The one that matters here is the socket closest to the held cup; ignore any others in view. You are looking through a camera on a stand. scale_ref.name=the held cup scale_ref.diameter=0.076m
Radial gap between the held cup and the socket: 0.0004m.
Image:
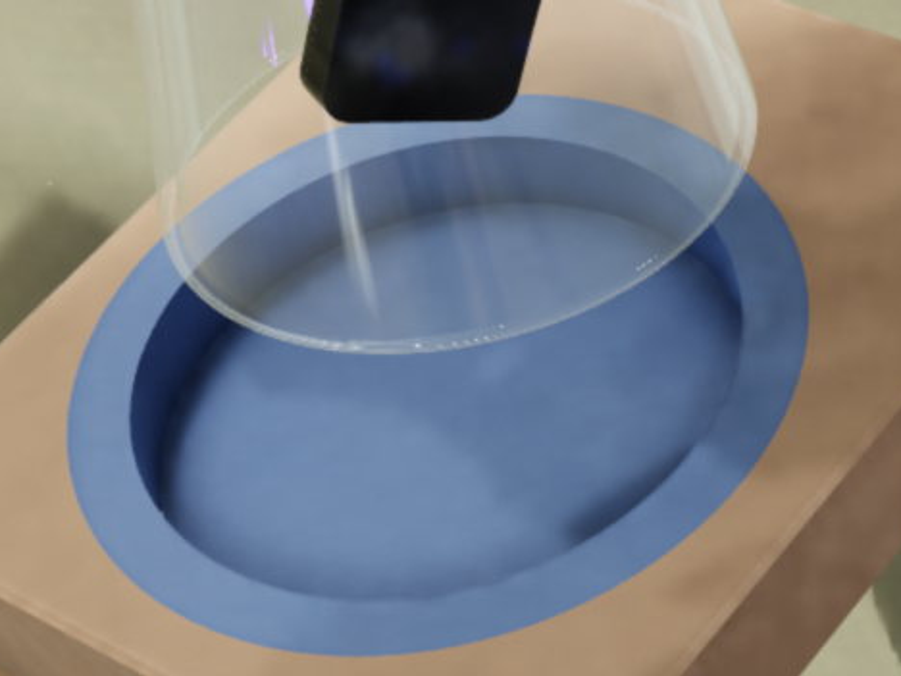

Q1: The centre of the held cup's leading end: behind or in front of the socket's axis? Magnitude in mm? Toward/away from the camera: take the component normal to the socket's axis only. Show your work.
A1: Leading end at (457, 157), socket at (432, 353)
Gap along the axis ≈ 8.2 mm
Pushed straight in, it lands at (472, 204)
Its miss has a component of 128.4 px away from the viewer
Scale that way ≈ 5.46 px/mm
Offset = 128.4 / 5.46 = 23.5 mm
Answer: 23.5 mm behind
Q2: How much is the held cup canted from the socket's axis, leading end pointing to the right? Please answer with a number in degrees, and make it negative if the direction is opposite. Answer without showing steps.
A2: -3
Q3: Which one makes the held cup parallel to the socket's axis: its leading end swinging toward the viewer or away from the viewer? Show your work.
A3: Leading end at (457, 157)
10 mm back along its center line: (441, 92)
If it were straight, that would be at (439, 98)
The difference has a component of 4.9 px away from the viewer
At about 5.22 px/mm, that's 4.9 / 5.22 = 0.9 mm
Its rear end leans asin(0.9 / 10) = 5° that way, so its leading end points toward the viewer
Answer: away
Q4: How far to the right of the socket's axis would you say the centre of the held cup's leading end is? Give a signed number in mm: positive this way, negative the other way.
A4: 10.6
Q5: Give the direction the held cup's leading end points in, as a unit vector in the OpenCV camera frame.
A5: [0.17, 0.71, 0.69]
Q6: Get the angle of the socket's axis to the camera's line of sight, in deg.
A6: 46
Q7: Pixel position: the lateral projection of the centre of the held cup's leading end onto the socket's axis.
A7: (416, 307)
